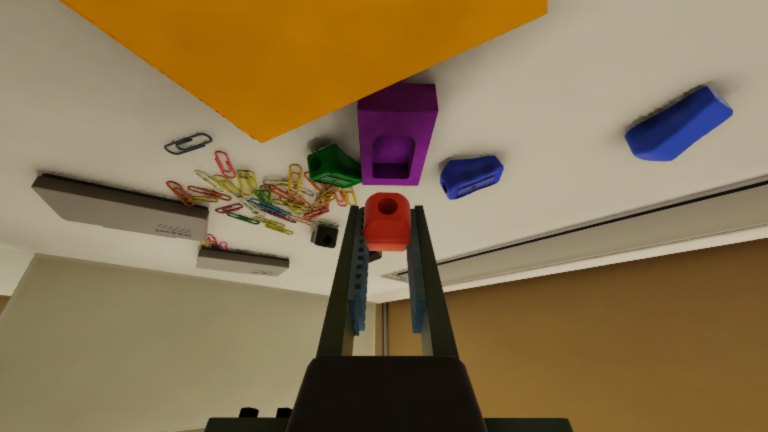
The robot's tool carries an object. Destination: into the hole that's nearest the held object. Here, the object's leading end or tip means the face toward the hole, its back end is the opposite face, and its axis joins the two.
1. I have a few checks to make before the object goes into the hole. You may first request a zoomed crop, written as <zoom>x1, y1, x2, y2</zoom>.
<zoom>260, 110, 460, 310</zoom>
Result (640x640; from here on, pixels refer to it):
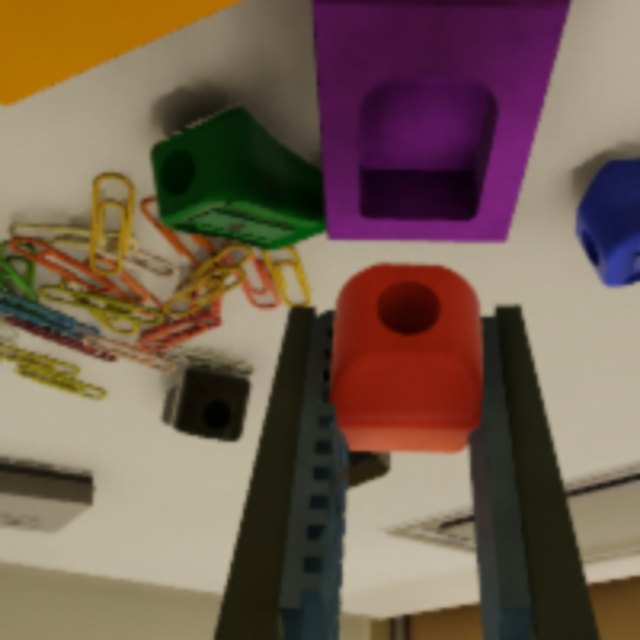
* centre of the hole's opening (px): (424, 156)
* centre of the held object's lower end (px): (406, 337)
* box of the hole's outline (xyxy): [358, 77, 498, 220]
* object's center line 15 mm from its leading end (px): (405, 431)
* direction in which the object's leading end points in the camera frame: [0.02, -0.84, 0.54]
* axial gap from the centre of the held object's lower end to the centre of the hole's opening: 33.4 mm
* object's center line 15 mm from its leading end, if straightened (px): (407, 436)
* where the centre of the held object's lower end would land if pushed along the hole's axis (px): (404, 150)
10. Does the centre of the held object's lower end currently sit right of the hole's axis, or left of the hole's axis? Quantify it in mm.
left, 3.1 mm
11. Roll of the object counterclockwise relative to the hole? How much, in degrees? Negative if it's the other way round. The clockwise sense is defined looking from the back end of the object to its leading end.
2
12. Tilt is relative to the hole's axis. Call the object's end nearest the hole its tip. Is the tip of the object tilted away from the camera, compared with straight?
Yes
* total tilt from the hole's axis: 7°
